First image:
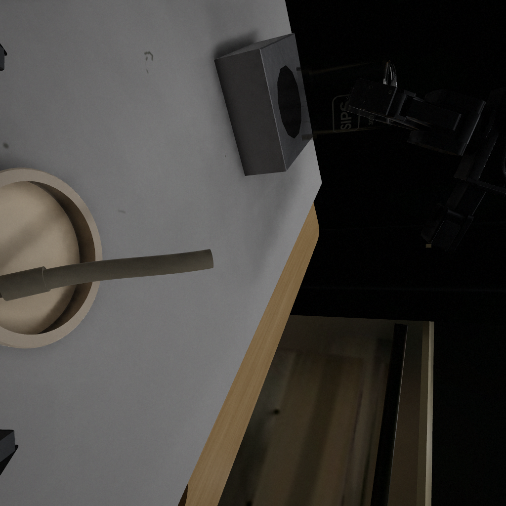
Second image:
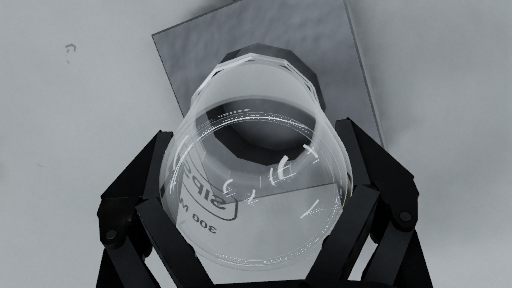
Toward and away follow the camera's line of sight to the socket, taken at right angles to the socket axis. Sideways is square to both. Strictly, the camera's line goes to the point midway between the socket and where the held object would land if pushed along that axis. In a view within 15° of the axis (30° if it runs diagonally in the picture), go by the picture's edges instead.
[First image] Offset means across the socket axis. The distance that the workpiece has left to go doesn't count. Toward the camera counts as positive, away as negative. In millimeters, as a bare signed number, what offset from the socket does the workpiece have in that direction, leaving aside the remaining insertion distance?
1.6

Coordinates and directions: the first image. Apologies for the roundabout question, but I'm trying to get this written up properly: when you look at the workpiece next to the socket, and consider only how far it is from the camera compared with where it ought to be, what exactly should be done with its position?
Move it farther from the camera

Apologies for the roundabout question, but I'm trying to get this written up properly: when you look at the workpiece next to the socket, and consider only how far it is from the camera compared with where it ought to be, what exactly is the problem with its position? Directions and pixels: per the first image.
It's too close to the camera

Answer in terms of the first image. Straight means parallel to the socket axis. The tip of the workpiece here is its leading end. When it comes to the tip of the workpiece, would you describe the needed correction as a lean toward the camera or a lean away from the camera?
Away

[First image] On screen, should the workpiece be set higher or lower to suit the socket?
higher

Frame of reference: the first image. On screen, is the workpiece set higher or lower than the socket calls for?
lower

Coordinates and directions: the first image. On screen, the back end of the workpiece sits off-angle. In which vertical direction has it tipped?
Down

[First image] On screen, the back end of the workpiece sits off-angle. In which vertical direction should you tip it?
Up

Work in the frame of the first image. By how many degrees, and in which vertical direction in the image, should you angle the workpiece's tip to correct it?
3° down
